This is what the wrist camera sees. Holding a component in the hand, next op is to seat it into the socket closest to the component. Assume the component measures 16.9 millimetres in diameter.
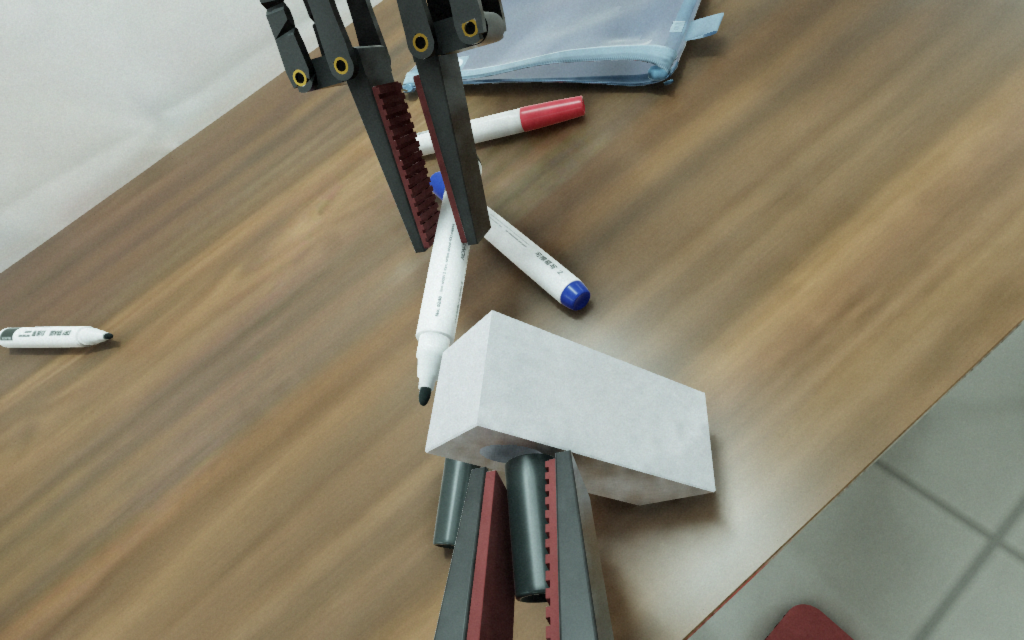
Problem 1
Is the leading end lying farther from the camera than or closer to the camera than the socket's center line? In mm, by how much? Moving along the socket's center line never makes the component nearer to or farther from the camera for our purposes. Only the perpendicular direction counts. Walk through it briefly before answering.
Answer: Leading end at (531, 463), socket at (512, 455)
Gap along the axis ≈ 2.4 mm
Pushed straight in, it lands at (531, 456)
Its miss has a component of 0.5 px closer to the camera
Scale that way ≈ 0.9 px/mm
Offset = 0.5 / 0.9 = 0.6 mm
So: 0.6 mm closer
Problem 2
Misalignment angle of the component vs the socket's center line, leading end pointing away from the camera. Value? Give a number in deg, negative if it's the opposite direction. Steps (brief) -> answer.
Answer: If it were straight, the component would be seen about 75° from end-on
It's seen about 68° from end-on
Its tail end leans 75 - 68 = 7° closer to the camera, so its leading end points farther from the camera
So: 7
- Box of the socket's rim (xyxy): [479, 444, 545, 464]
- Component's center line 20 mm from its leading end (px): (537, 529)
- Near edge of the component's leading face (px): (531, 452)
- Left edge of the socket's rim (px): (479, 451)
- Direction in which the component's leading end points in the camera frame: [-0.06, -0.79, 0.61]
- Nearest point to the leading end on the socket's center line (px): (511, 462)
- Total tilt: 11°
